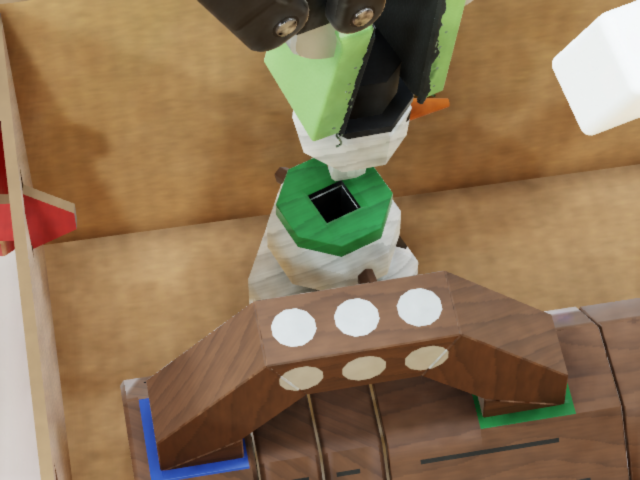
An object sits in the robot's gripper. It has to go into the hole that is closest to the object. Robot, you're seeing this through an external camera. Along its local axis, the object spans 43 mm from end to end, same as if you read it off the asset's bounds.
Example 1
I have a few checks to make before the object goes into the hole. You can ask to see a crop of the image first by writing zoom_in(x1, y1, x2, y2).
zoom_in(260, 80, 450, 270)
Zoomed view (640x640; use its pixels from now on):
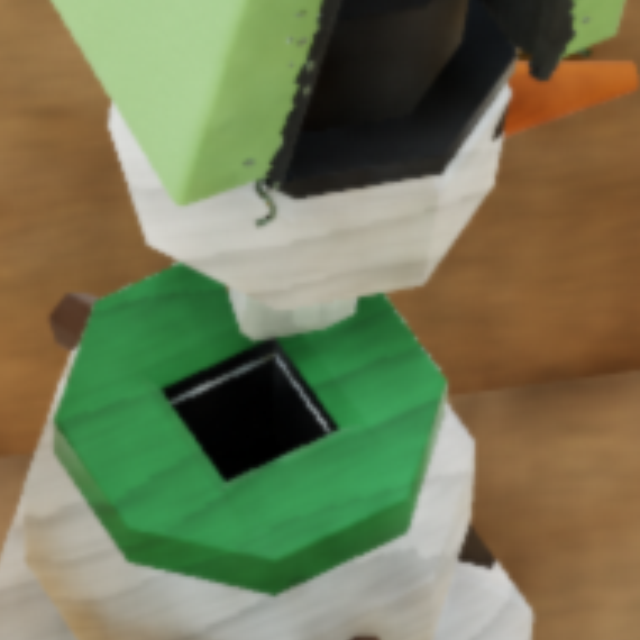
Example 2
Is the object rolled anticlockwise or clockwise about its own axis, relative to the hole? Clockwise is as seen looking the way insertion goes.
clockwise
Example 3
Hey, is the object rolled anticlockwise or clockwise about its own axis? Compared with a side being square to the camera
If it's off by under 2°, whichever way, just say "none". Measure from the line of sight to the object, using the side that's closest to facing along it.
anticlockwise
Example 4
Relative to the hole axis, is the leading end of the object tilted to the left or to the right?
left
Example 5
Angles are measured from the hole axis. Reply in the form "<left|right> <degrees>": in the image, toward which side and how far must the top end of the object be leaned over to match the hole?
left 4
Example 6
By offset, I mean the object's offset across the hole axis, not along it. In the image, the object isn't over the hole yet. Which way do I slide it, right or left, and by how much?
Left, 2 mm
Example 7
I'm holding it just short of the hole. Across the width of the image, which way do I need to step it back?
To the left.
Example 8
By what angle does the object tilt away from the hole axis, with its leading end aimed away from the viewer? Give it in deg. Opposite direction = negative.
0
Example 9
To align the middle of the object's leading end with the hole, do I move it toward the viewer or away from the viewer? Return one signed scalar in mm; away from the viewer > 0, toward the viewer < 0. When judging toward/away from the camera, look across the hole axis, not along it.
-7
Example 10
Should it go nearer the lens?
Yes
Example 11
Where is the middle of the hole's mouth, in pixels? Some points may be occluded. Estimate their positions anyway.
[250, 398]
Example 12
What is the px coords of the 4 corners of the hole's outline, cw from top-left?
[146, 374], [278, 314], [353, 421], [221, 483]
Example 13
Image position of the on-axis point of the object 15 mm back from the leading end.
[298, 173]
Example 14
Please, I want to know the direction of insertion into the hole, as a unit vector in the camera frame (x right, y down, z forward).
[0.00, 0.56, 0.83]
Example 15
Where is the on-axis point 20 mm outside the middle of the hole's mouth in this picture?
[252, 222]
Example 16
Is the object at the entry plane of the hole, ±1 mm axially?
yes
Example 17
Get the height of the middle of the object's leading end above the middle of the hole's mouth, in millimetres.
1
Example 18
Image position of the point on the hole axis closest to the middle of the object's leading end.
[250, 391]
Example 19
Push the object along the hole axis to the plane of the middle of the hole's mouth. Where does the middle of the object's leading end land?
[278, 310]
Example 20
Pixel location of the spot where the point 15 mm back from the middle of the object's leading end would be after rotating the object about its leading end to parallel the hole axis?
[281, 172]
